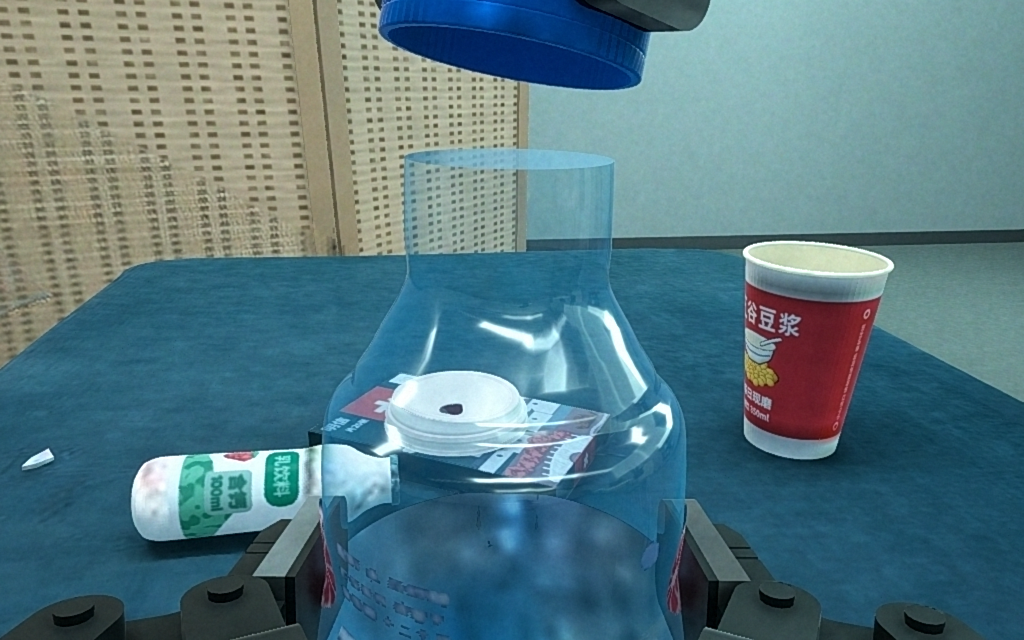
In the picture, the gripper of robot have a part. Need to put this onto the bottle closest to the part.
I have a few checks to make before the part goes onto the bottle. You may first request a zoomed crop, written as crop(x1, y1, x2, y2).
crop(330, 0, 720, 390)
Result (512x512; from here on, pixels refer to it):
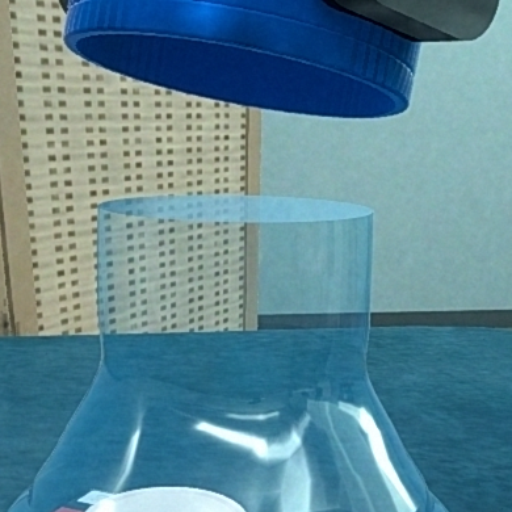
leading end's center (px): x=236, y=80
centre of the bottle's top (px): x=235, y=205
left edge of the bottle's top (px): x=96, y=203
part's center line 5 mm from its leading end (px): x=244, y=35
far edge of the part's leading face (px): x=232, y=104
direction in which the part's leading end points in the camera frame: [-0.18, 0.97, 0.17]
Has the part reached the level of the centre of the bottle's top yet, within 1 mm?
no
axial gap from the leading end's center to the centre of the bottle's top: 14.5 mm
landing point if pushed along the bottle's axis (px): x=235, y=205
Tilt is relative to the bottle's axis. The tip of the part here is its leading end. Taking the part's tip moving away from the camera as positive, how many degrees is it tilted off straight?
-8°
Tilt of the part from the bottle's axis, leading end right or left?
left
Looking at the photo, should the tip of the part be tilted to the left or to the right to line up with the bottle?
To the right.
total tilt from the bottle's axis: 12°
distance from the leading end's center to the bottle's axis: 0.3 mm
